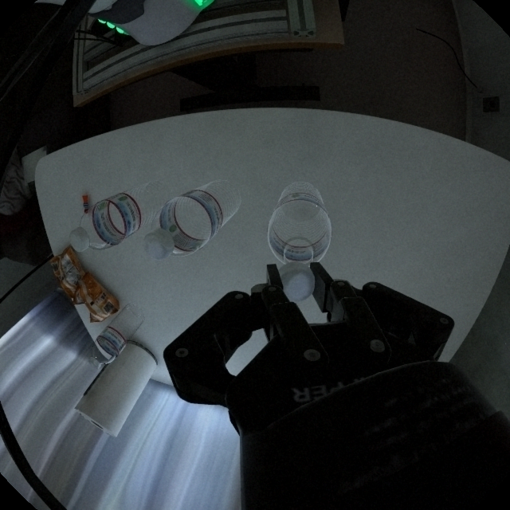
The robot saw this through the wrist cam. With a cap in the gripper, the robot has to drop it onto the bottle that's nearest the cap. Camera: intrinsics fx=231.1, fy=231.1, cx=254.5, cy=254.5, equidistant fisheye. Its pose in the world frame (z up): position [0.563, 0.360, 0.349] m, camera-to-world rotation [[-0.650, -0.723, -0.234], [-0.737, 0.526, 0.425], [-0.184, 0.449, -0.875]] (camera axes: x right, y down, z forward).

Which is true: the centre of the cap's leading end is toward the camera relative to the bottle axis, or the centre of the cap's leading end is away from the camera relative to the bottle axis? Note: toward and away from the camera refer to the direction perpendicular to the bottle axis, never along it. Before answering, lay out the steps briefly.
Leading end at (293, 279), bottle at (298, 258)
Gap along the axis ≈ 11.7 mm
Pushed straight on, it lands at (294, 271)
Its miss has a component of 12.3 px away from the camera
Scale that way ≈ 1.14 px/mm
Offset = 12.3 / 1.14 = 10.8 mm
Answer: Away

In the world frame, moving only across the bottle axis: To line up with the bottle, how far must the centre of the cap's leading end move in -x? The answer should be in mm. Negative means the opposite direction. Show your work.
Move right ≈ 2.3 mm, along [-0.63, -0.77, 0.00]
Move away from the camera ≈ -10.8 mm, along [-0.77, 0.63, 0.00]
x: 2.3 × -0.63 + -10.8 × -0.77 = 6.9 mm
Answer: -6.9

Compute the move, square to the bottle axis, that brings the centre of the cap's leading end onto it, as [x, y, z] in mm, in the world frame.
[6.8, -8.6, 0.0]

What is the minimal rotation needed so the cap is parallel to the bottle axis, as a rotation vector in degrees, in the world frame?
[-14, 3, 0]

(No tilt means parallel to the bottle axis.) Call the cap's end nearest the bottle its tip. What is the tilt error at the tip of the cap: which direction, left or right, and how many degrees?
Left, 13°

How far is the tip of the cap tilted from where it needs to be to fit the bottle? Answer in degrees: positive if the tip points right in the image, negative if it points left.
-13°

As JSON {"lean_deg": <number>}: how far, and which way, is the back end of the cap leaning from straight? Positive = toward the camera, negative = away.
{"lean_deg": 6}

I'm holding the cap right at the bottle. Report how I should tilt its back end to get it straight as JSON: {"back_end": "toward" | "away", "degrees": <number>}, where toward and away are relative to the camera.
{"back_end": "away", "degrees": 6}

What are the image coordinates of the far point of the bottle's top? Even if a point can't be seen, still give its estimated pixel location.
(297, 271)

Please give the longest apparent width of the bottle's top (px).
30 px

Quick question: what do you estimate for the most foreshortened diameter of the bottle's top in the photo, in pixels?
26 px

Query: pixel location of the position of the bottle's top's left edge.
(283, 258)

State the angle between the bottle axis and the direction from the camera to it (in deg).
28°

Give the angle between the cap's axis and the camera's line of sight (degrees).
29°
